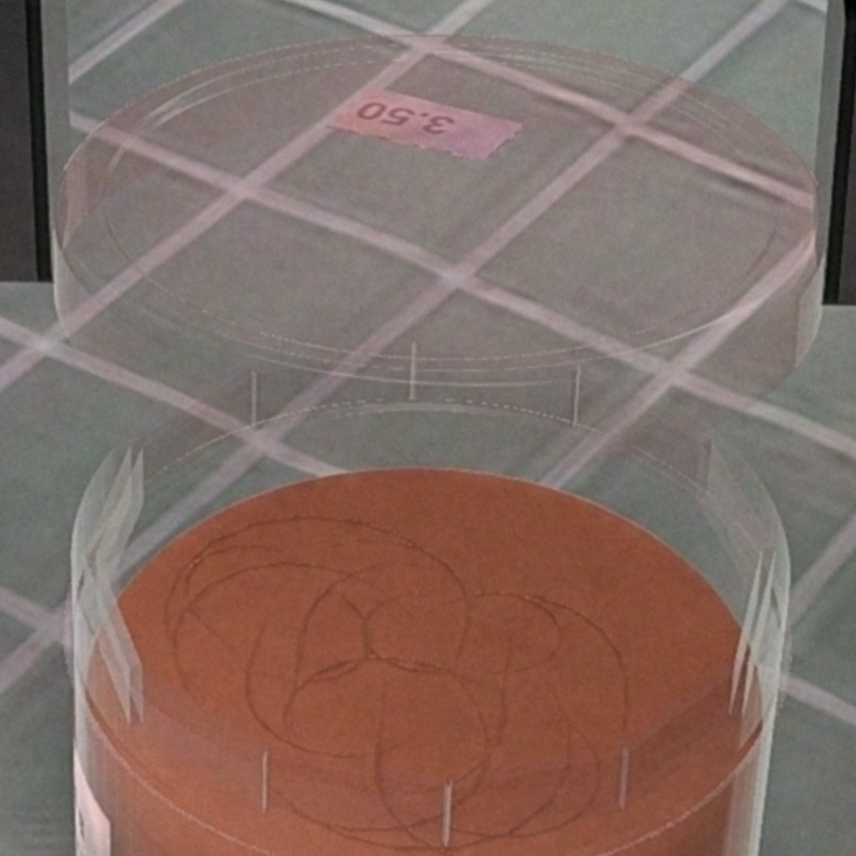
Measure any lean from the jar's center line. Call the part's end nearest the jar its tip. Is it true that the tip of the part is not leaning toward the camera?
No
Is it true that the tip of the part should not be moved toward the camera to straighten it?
Yes
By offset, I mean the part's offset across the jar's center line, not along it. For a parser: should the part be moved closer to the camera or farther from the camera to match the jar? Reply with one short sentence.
It should be moved closer to the camera.
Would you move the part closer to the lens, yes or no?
Yes
